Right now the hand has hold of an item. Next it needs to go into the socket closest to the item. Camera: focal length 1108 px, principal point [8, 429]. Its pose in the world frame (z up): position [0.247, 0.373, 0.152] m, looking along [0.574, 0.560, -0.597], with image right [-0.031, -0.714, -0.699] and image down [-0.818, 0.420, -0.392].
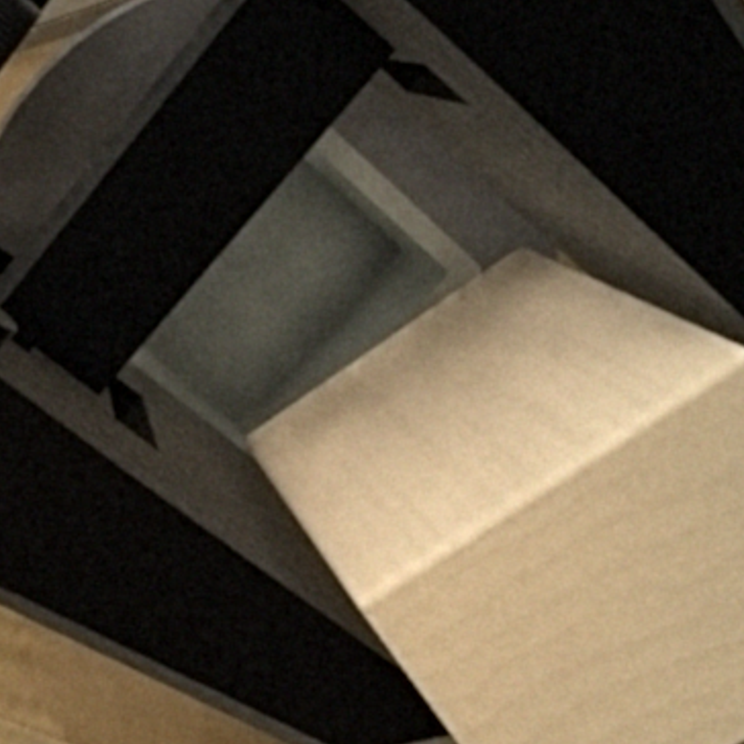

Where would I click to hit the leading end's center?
[452, 458]

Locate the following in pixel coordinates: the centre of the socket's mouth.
[253, 288]

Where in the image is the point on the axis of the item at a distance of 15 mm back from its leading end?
[539, 537]

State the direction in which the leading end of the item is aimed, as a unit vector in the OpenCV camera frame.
[-0.07, -0.38, 0.92]

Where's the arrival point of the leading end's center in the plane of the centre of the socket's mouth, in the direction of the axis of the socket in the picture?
[375, 383]

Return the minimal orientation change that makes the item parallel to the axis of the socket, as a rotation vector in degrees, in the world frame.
[-4, 7, -1]

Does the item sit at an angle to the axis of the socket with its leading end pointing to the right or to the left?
left

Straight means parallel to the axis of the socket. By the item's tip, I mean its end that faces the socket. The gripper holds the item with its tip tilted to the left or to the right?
The tip is tilted to the left.

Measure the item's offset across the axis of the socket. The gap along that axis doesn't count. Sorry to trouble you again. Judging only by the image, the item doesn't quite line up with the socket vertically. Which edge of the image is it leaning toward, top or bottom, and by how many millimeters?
Bottom, 10.6 mm

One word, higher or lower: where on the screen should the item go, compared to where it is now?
higher

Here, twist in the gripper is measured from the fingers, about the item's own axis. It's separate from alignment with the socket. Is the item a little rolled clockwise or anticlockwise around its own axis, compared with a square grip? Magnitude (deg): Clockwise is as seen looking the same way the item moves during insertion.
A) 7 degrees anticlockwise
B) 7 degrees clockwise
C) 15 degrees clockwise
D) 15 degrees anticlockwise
C

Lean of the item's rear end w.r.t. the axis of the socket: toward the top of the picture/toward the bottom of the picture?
down

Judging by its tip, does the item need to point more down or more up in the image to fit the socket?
down

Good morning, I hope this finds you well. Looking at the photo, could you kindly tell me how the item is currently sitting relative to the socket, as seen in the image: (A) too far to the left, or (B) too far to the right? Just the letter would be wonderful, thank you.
B

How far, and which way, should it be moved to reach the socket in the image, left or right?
14.2 mm left

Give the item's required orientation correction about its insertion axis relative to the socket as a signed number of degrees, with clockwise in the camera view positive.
-13°

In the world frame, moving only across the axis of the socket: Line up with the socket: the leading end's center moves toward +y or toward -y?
+y

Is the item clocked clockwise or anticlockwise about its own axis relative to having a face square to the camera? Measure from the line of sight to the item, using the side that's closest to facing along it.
clockwise

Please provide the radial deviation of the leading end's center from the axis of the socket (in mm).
17.7
